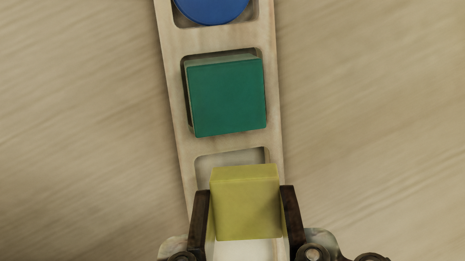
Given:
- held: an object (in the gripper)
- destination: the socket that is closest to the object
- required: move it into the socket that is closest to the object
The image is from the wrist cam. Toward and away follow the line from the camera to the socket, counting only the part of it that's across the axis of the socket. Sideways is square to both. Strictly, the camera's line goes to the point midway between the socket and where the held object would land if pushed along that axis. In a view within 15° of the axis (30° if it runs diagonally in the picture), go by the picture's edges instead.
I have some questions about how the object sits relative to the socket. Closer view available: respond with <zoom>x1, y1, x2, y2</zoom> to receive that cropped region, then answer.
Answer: <zoom>160, 111, 310, 261</zoom>
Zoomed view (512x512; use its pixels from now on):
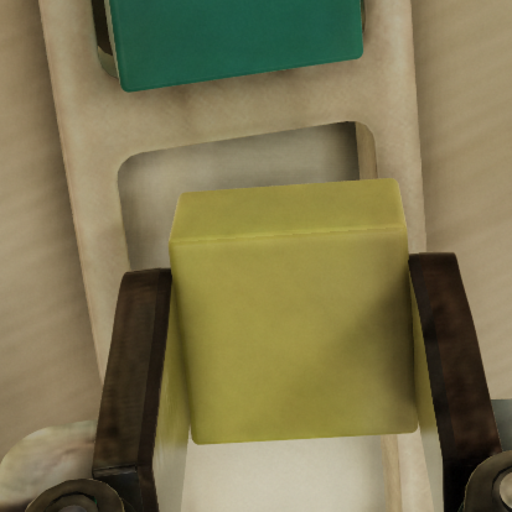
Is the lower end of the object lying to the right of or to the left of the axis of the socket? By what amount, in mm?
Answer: 3.5 mm right
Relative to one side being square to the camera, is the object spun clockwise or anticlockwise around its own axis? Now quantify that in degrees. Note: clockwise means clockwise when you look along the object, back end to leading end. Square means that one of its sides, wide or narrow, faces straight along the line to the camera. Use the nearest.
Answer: 5 degrees anticlockwise
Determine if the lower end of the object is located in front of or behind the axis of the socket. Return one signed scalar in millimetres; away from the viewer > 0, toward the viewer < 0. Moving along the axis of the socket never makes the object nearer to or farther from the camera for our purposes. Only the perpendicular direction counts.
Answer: 1.5
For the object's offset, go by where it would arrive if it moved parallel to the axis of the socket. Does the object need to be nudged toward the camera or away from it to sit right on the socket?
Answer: Toward it
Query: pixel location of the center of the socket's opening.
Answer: x=258, y=252
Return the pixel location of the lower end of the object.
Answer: x=296, y=282
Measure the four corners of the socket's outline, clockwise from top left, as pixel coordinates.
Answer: x=113, y=157, x=374, y=116, x=390, y=339, x=146, y=384
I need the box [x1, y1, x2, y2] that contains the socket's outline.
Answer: [113, 116, 390, 384]
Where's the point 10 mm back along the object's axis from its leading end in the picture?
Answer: x=295, y=315
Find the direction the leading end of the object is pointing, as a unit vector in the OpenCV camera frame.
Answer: [0.04, -0.31, 0.95]
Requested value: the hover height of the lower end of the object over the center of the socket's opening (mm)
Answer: 10.2
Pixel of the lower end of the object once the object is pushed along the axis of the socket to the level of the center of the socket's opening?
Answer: x=282, y=251
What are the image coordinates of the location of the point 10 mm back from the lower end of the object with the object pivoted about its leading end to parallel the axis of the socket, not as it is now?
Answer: x=310, y=314
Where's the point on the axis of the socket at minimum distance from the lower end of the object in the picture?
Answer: x=270, y=283
